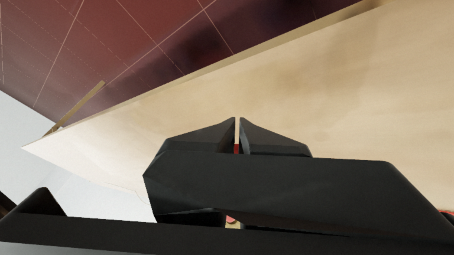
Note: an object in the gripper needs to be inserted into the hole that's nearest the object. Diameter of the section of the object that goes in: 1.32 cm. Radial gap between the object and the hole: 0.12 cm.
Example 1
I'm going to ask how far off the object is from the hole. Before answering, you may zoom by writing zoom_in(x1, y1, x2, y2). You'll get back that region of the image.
zoom_in(170, 155, 270, 255)
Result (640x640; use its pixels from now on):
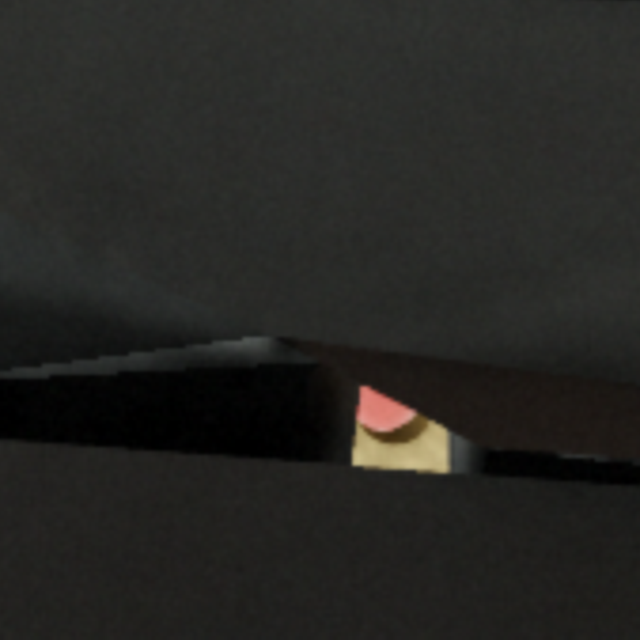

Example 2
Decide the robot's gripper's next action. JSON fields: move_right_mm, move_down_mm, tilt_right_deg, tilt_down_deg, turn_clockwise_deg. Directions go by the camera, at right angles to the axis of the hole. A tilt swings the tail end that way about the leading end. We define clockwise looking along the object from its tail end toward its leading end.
{"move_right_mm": 3.1, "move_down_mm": -4.5, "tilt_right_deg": -1, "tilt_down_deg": 17, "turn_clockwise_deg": 0}

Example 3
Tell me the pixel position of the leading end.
(382, 396)

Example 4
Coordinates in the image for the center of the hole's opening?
(393, 397)

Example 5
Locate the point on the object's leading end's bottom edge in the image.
(383, 434)

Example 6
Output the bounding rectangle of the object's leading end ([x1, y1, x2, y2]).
[346, 360, 419, 433]

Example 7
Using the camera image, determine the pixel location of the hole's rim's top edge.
(393, 351)

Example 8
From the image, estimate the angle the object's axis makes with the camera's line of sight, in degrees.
26.1

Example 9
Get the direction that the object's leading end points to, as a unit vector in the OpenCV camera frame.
[-0.04, 0.78, 0.62]

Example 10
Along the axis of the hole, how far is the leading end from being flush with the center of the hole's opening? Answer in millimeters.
Hard to tell when looking along the axis: about 12 to 38 mm. A side view would settle it.

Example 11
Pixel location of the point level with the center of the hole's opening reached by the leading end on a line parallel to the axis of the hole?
(377, 424)
